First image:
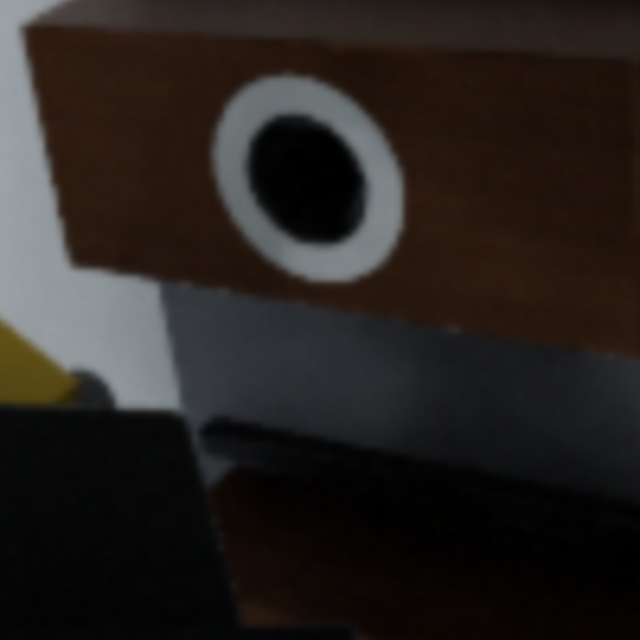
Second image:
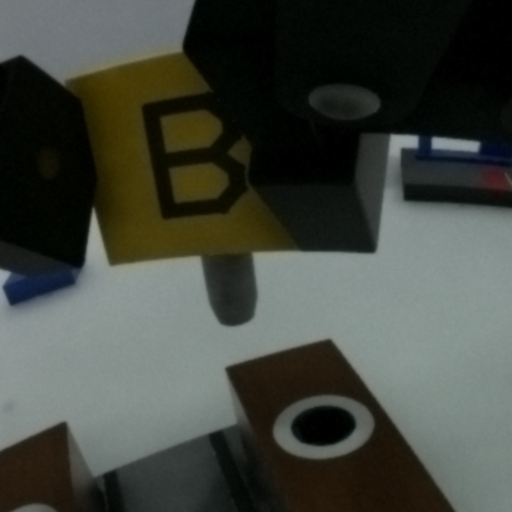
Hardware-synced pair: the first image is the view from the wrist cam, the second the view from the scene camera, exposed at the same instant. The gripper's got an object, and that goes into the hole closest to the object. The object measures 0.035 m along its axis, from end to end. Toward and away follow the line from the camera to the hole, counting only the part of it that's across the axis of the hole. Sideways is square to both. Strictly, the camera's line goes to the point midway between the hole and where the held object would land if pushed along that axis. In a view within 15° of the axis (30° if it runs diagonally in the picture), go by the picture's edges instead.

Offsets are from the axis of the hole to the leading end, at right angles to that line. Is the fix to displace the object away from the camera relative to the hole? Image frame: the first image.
No
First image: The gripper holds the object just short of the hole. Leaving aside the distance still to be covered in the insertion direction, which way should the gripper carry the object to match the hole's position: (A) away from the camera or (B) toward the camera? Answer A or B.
B
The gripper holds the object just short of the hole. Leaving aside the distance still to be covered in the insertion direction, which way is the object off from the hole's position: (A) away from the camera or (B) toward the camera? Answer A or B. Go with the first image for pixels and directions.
A
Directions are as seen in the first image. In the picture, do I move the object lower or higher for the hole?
Move it higher in the picture.
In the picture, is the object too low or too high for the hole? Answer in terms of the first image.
It's too low in the picture.
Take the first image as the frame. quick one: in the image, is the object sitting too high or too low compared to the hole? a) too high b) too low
b
